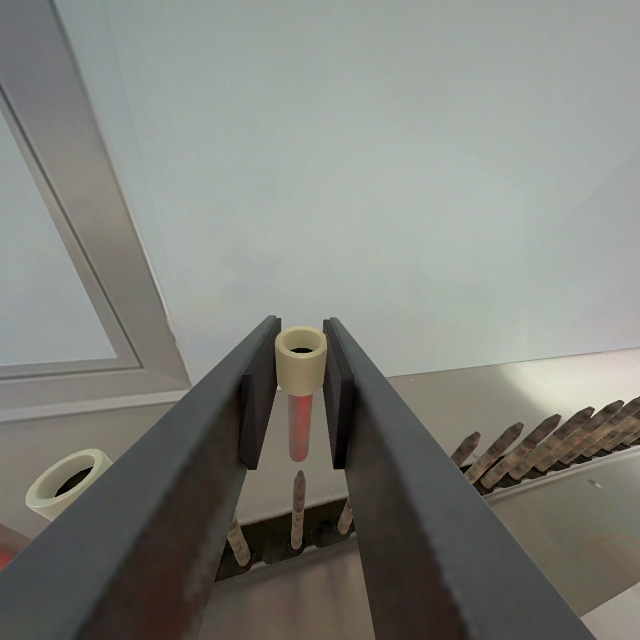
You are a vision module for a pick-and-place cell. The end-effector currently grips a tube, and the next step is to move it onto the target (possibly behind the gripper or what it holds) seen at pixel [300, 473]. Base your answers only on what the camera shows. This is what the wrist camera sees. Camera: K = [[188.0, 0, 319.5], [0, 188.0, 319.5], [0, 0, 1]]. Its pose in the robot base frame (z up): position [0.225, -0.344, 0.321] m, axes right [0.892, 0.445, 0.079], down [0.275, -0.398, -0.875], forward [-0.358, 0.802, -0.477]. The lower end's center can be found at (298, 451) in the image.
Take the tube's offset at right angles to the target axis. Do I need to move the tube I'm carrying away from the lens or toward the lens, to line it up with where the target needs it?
I need to move it toward the lens.
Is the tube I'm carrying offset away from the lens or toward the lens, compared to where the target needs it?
It's offset away from the lens.
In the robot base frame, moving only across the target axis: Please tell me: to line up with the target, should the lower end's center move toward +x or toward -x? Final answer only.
+x
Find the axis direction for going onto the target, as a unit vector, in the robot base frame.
[0.00, 0.00, -1.00]
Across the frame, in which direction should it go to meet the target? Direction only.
right
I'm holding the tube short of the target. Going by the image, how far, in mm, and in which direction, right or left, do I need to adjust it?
2 mm, right
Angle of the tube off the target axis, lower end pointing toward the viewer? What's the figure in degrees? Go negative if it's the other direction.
-2
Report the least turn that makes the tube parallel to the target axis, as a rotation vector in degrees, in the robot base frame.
[-2, 0, 0]
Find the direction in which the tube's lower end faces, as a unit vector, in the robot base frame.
[-0.01, 0.03, -1.00]
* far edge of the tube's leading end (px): (299, 440)
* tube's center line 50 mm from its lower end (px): (300, 399)
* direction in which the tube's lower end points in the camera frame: [-0.07, 0.86, 0.50]
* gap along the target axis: 22 mm
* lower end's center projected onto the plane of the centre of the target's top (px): (297, 468)
